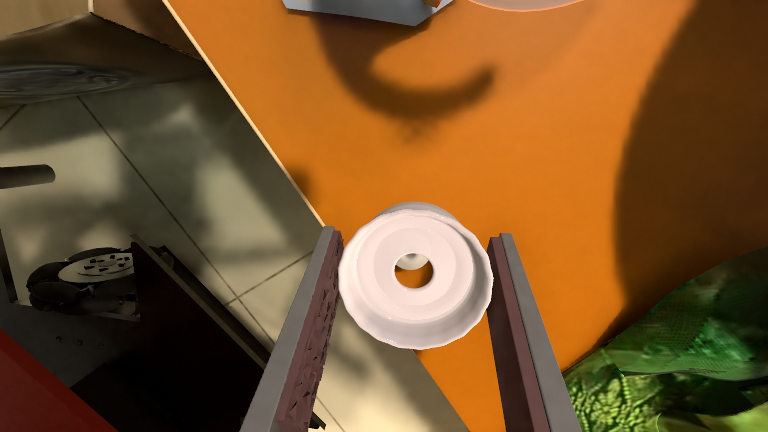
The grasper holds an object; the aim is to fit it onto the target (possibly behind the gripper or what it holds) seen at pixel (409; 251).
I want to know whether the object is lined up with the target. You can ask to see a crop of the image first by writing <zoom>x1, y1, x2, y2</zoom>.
<zoom>330, 150, 500, 320</zoom>
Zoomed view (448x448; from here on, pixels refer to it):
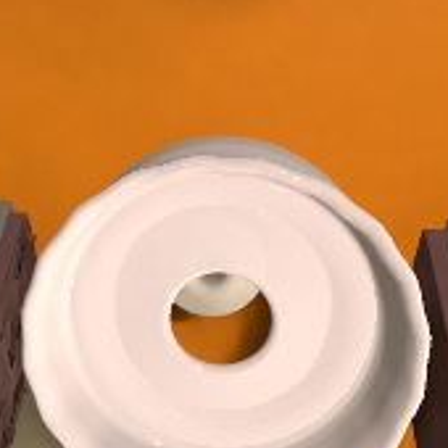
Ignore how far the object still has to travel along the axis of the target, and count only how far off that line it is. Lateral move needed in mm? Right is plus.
-1.7 mm
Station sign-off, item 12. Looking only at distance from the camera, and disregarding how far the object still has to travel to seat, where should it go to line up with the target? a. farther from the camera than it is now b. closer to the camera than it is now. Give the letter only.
a
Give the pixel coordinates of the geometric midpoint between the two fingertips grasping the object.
[221, 268]
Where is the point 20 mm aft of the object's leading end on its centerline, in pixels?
[219, 342]
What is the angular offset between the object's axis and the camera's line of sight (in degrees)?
23 degrees
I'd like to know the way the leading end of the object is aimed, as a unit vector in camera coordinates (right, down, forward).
[0.11, -0.27, 0.96]
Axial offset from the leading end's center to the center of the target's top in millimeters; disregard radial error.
7.8 mm
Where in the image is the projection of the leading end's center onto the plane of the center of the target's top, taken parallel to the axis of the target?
[221, 257]
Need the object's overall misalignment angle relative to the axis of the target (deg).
1 degree
